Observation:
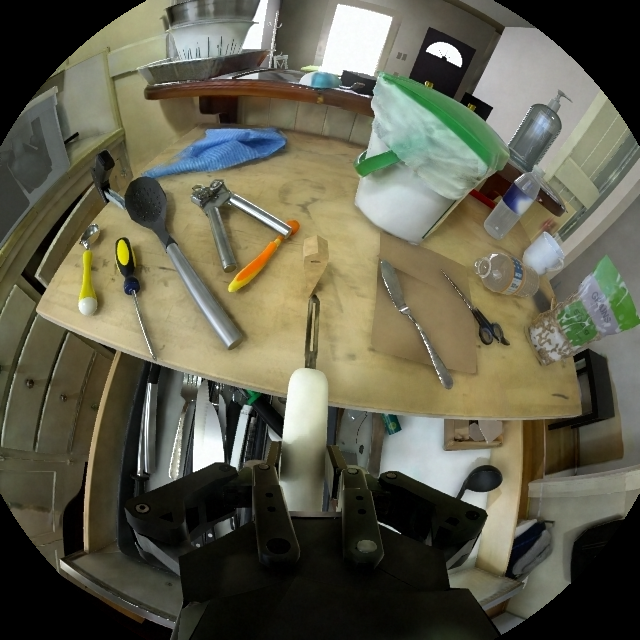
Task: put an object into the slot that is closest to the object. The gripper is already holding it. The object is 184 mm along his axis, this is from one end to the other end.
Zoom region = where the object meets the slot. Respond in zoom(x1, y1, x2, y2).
zoom(260, 230, 360, 330)
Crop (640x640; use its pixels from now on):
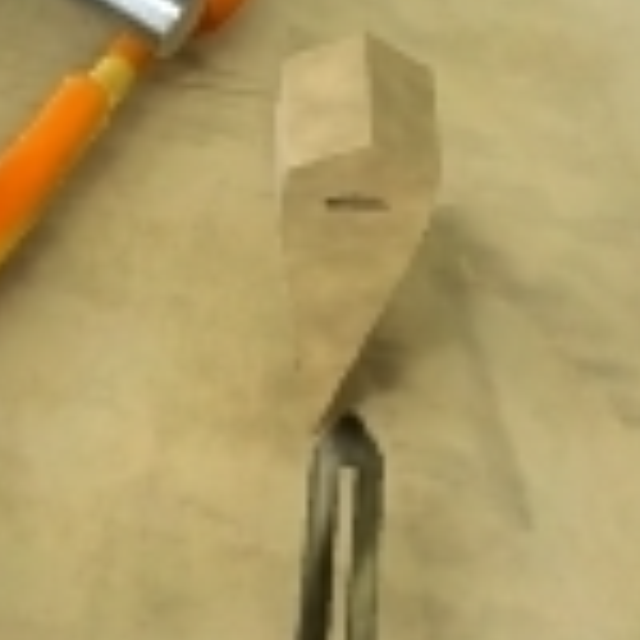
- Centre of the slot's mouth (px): [358, 202]
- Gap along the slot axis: 41.4 mm

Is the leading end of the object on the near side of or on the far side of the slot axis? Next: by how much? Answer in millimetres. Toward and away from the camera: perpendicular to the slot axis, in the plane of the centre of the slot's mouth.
4.9 mm to the near side

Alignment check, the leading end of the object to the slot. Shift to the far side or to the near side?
Far side

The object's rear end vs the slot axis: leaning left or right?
Left
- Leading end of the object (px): [352, 412]
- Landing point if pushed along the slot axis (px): [343, 182]
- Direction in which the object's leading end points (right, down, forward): [0.06, -0.85, 0.52]
